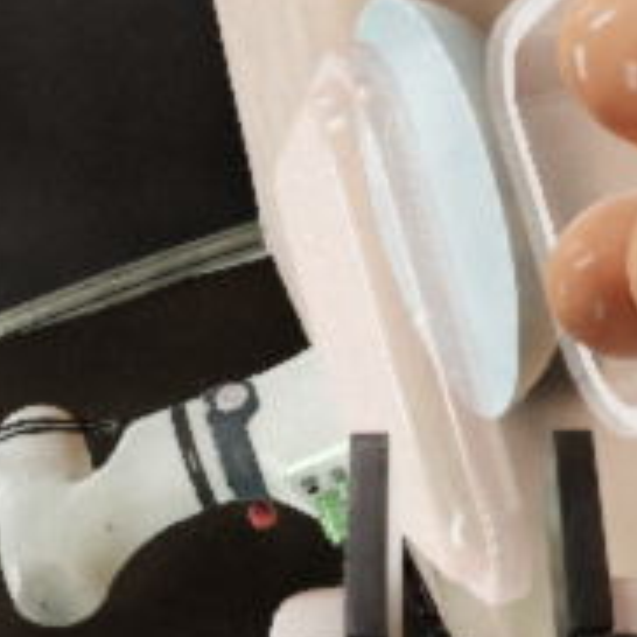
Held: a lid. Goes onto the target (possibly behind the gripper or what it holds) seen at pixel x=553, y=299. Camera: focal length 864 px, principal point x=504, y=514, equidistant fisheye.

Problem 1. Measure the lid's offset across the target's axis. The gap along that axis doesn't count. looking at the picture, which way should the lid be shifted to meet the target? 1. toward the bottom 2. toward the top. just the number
1

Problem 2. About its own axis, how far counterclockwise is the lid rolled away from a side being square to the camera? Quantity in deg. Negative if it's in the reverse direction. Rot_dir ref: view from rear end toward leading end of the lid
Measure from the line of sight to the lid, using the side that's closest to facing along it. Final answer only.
-3.6

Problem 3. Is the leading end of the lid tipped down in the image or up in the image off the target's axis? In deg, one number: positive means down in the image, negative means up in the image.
0.5

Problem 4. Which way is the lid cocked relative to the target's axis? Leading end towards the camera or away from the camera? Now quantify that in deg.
0.7° away
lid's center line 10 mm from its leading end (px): x=352, y=340
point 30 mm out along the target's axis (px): x=423, y=339
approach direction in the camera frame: [0.91, -0.34, 0.24]
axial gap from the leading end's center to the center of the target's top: 33.9 mm
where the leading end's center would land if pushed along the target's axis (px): x=547, y=280
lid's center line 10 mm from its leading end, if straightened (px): x=353, y=340
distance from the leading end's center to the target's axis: 4.3 mm
